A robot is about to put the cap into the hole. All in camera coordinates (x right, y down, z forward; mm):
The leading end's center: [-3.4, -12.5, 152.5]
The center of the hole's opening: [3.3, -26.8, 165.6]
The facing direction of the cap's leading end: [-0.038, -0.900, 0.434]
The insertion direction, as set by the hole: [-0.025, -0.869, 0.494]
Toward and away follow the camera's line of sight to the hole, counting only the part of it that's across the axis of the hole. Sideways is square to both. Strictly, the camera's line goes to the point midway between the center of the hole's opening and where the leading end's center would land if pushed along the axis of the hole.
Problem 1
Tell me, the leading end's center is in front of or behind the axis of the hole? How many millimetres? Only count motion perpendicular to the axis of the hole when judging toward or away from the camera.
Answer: 4.5 mm in front

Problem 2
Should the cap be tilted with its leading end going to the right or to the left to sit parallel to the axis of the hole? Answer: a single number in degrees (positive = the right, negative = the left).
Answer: 0.7

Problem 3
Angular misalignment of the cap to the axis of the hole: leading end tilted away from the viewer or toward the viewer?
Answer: toward

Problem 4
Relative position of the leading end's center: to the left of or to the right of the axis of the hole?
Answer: left
